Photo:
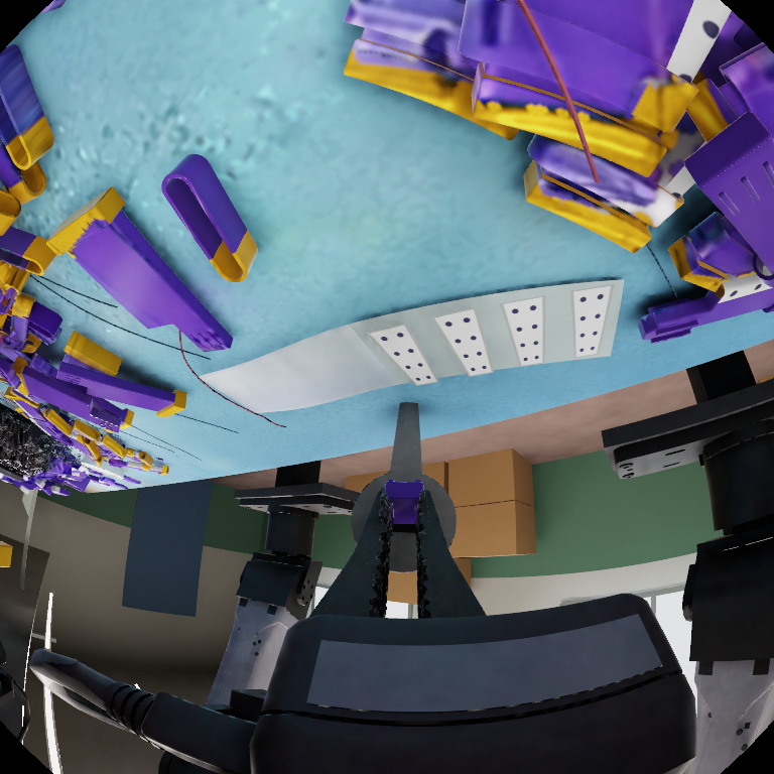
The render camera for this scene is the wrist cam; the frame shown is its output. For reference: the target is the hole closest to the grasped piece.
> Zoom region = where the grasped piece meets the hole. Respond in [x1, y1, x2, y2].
[350, 460, 460, 570]
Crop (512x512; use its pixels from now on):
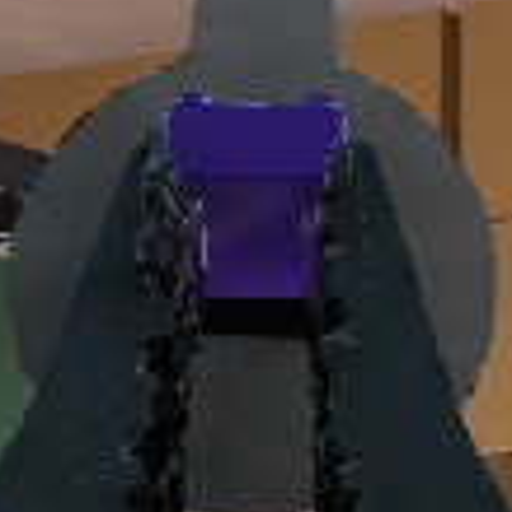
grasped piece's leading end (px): (255, 264)
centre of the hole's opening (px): (251, 283)
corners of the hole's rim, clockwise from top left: (182, 226), (327, 232), (322, 339), (175, 333)
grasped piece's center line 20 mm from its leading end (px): (254, 161)
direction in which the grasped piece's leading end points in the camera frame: [0.05, 0.72, 0.69]
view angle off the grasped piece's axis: 25°
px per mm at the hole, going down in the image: 9.4
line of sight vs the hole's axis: 6°
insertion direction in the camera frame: [0.05, 0.47, 0.88]

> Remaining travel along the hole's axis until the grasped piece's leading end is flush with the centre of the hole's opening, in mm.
Unclear from nearly end-on: probably 18 to 36 mm. A look from the side would help.
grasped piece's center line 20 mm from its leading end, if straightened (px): (254, 234)
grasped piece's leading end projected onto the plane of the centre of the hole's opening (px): (256, 288)
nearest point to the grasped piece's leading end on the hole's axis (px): (250, 258)

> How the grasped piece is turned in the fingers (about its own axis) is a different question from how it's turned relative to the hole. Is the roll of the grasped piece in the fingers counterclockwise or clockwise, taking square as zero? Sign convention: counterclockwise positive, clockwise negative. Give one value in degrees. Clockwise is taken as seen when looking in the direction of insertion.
-1

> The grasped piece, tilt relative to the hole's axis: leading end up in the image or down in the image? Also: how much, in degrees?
down, 18°

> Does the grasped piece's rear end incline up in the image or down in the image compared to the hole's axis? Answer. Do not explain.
up

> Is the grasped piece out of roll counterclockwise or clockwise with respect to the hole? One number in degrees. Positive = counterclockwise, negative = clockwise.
+1

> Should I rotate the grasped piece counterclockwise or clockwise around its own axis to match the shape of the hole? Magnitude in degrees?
clockwise, 1°

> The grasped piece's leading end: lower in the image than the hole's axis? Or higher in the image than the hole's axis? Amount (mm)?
lower, 1 mm
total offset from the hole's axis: 1 mm
